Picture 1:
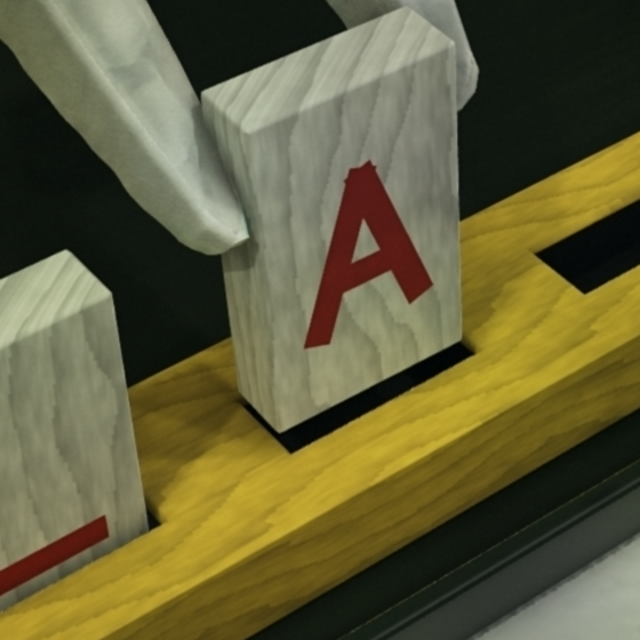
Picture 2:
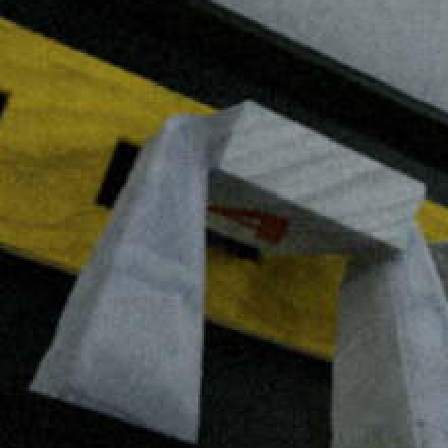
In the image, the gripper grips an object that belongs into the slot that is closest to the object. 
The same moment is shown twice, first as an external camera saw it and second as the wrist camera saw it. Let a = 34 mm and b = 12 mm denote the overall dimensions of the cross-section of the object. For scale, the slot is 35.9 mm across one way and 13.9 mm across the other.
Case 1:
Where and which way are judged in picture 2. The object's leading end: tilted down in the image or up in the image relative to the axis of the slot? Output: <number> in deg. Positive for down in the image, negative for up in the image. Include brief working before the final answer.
Leading end at (210, 197)
50 mm back along its center line: (312, 180)
If it were straight, that would be at (309, 176)
The difference has a component of 4.9 px down in the image
At about 6.28 px/mm, that's 4.9 / 6.28 = 0.8 mm
Its tail end leans asin(0.8 / 50) = 1° that way, so its leading end points up in the image
Final answer: -1

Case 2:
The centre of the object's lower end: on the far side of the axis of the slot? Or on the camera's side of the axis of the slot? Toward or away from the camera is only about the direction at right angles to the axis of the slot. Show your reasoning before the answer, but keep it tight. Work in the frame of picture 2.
Picture 2: leading end at (210, 197), slot at (190, 201)
Picture 1: leading end at (352, 366), slot at (360, 374)
Let g be the gap along the axis, d the offset away from picture 2's camera, and s the offset downward in picture 2
s ≈ 0.0 mm
In picture 2 it looks 4.1 mm out along the axis: 0.3 g + 0.95 d = 4.1
In picture 1 it looks 1.3 mm out along the axis: 0.72 g - 0.63 d + 0.28 s = 1.3
Solving: g = 4.4 mm, d = 2.9 mm
Final answer: far side

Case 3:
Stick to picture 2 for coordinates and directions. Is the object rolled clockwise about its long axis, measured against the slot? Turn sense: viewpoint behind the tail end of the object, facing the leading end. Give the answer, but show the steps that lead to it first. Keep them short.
Across its leading end, its midline runs from (199, 225) to (221, 170)
Matched to the slot, that would run from (200, 225) to (220, 169)
So it's rolled about 2° clockwise
Final answer: yes

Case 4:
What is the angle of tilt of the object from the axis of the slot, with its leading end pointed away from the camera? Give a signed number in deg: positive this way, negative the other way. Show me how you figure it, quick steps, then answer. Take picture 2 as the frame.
If it were straight, the object would be seen about 19° from end-on
It's seen about 19° from end-on
Its tail end leans 19 - 19 = 0°
Final answer: 0
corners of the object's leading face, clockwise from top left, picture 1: (236, 392), (419, 300), (464, 342), (279, 437)
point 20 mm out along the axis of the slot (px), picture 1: (355, 277)
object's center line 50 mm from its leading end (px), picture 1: (332, 100)
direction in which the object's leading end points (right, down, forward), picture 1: [0.02, 0.74, 0.67]
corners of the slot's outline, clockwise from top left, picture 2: (119, 135), (280, 200), (258, 265), (93, 203)
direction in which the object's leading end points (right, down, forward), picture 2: [-0.46, 0.11, 0.88]
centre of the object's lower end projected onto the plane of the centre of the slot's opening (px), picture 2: (204, 199)
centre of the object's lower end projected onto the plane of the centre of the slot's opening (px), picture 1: (353, 387)

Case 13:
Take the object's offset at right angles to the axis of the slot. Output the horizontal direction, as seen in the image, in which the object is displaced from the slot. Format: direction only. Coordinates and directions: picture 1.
left

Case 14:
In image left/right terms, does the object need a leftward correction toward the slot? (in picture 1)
No
